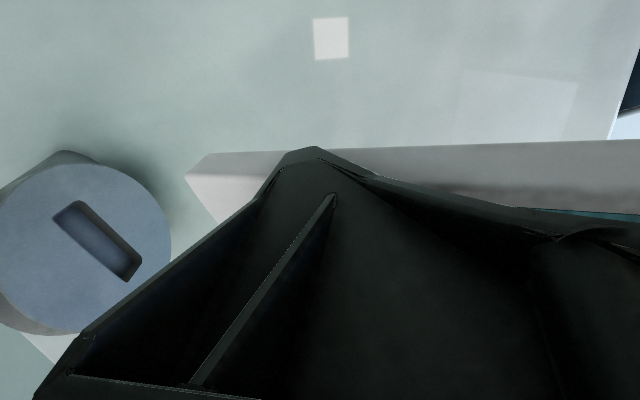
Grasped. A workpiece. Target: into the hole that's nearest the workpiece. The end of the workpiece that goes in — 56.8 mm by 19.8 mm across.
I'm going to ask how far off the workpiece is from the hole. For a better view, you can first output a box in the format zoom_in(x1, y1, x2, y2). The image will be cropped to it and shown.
zoom_in(0, 30, 320, 350)
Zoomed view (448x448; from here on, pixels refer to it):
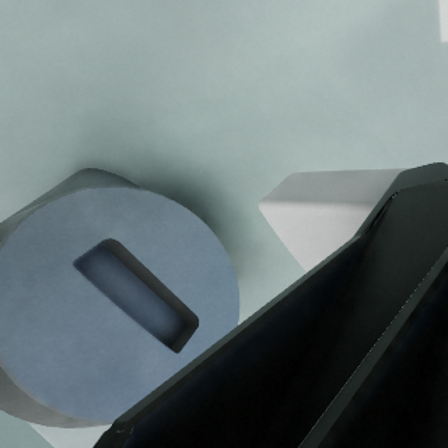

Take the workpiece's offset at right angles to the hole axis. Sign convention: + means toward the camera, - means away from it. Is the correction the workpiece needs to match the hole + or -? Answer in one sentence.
The correction is -.

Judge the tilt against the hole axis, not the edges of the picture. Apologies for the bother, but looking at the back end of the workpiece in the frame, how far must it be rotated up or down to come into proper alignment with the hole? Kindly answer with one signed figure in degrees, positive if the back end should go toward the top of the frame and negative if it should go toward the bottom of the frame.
+14.9°

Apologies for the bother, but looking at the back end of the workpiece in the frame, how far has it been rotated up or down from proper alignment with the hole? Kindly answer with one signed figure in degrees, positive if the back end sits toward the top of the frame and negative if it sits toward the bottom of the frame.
-14.9°

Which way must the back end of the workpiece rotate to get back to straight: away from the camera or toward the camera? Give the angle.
Away from the camera, 14.5°

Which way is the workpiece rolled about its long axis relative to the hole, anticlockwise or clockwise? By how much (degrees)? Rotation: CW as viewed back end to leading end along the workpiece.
anticlockwise, 5.2°

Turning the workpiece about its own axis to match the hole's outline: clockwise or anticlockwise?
clockwise

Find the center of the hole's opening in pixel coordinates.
[144, 297]

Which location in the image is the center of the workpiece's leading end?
[314, 246]

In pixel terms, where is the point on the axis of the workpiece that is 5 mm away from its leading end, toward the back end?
[324, 247]

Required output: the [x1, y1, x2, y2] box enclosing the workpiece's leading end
[252, 173, 361, 310]

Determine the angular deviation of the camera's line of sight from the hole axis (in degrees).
33.9°

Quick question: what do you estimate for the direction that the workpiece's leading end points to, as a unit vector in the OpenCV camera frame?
[-0.85, -0.06, 0.53]

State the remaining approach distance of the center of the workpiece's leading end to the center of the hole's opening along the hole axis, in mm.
97.2 mm

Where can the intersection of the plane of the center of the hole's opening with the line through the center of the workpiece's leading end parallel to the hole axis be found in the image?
[134, 297]
